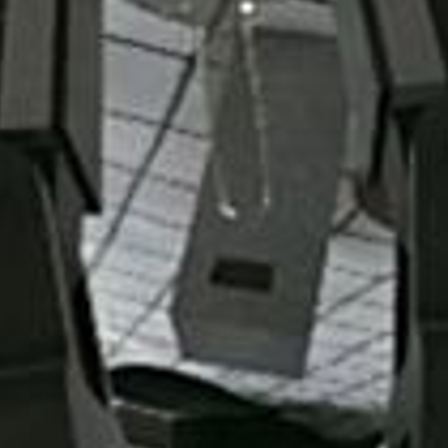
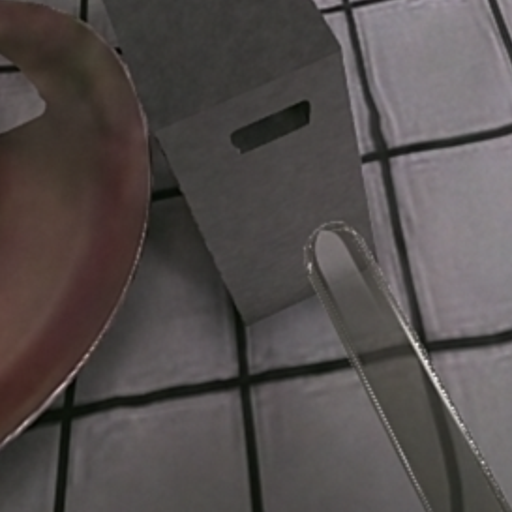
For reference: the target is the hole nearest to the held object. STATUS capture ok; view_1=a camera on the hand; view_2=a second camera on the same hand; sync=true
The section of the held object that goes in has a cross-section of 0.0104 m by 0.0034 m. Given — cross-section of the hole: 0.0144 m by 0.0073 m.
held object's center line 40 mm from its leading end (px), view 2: [450, 473]
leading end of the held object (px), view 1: [246, 210]
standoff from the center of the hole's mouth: 15.4 mm
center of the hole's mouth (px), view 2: [272, 127]
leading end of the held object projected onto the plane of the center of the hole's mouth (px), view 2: [286, 156]
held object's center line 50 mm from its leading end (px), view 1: [234, 114]
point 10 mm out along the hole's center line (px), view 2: [295, 175]
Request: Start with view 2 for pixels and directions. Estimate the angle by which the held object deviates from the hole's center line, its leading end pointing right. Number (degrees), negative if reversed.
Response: -1
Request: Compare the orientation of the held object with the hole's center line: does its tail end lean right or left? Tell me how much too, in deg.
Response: right, 1°
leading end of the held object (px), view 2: [322, 229]
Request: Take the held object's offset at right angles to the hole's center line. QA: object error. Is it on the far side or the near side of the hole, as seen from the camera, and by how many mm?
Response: Far side, 10.0 mm
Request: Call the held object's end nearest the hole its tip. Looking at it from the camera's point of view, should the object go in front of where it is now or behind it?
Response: front
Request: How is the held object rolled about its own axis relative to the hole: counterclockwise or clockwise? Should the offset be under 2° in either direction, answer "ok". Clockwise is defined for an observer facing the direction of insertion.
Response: counterclockwise
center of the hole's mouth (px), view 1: [242, 274]
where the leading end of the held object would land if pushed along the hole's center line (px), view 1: [247, 234]
